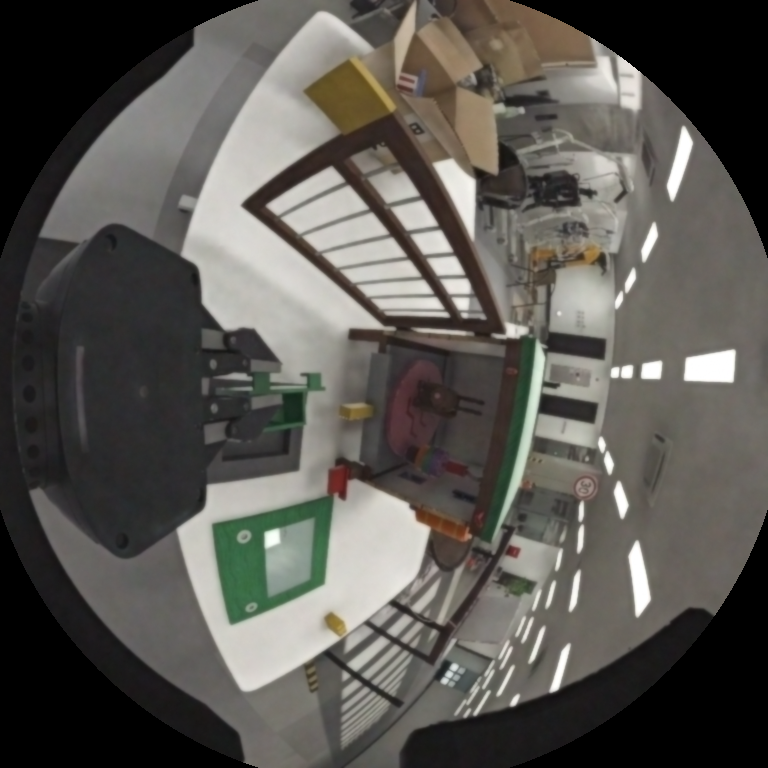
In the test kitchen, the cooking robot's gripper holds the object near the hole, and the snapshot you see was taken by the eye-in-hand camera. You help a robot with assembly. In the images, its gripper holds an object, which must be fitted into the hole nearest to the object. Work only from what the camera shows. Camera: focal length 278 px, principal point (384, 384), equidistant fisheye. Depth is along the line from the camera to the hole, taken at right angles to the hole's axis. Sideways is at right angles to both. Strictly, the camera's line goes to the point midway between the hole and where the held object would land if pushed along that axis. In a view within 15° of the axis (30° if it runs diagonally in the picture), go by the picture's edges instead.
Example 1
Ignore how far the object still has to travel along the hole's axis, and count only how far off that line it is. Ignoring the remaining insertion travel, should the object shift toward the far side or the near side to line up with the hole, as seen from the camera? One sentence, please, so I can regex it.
It should shift toward the far side.
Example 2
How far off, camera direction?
27.9 mm too close to the camera.
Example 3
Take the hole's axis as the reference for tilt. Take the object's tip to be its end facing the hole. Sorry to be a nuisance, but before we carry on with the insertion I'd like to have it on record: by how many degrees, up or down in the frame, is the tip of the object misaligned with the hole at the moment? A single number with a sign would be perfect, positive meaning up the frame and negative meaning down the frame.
-10°
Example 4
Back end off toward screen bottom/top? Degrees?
Toward screen top, 10°
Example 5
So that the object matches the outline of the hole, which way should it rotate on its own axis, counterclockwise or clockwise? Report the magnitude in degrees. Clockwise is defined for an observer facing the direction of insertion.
Clockwise, 5°
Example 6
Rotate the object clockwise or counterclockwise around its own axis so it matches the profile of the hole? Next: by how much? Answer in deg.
Clockwise, 5°
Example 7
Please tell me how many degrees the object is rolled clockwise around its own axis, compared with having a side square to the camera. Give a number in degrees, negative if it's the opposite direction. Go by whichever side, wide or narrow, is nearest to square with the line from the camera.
-11
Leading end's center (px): (252, 406)
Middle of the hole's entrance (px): (258, 439)
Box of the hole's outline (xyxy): [221, 418, 292, 461]
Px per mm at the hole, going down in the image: 1.1
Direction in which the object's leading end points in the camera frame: [-0.83, 0.00, 0.55]
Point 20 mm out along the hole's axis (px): (269, 446)
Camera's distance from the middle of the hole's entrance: 25.4 cm
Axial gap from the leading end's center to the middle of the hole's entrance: 11.7 mm
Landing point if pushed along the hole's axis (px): (246, 403)
